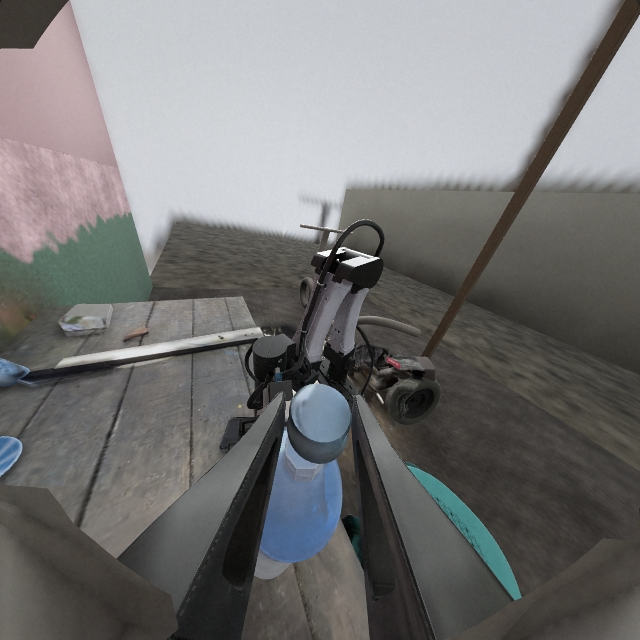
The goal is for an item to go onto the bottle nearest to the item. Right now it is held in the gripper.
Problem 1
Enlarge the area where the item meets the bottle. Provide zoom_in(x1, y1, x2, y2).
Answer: zoom_in(250, 390, 390, 530)
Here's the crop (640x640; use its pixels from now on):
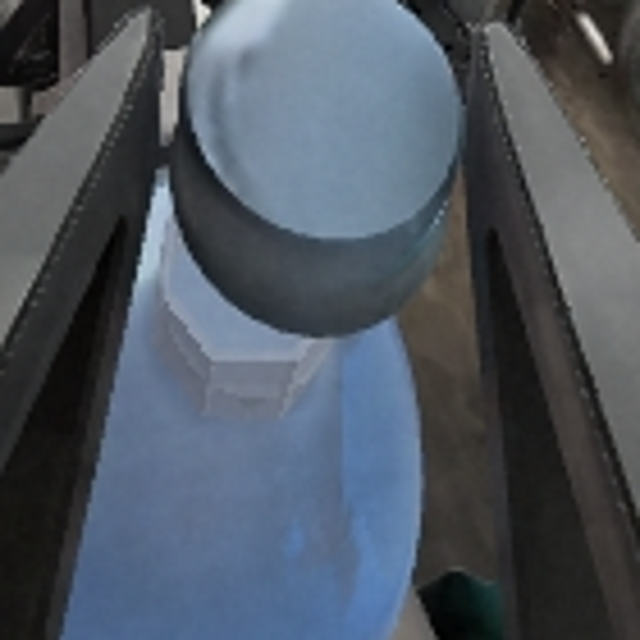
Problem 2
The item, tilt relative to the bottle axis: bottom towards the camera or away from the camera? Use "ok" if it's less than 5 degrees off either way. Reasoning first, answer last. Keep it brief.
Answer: If it were straight, the item would be seen about 31° from end-on
It's seen about 24° from end-on
Its top leans 31 - 24 = 7° towards the camera, so its bottom points away from the camera
=> Away
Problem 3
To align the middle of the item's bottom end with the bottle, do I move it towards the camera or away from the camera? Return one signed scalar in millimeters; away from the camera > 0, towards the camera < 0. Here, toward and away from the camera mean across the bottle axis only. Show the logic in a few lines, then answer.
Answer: Bottom at [309, 171], bottle at [258, 251]
Gap along the axis ≈ 29.7 mm
Pushed straight on, it lands at [274, 293]
Its miss has a component of 34.4 px towards the camera
Scale that way ≈ 7.73 px/mm
Offset = 34.4 / 7.73 = 4.5 mm
=> 4.5
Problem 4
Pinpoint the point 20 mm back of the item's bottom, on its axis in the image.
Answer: [335, 88]
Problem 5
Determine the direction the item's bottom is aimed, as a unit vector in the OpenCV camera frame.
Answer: [-0.15, 0.79, 0.60]
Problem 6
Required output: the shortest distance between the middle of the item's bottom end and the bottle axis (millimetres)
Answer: 5.8 mm
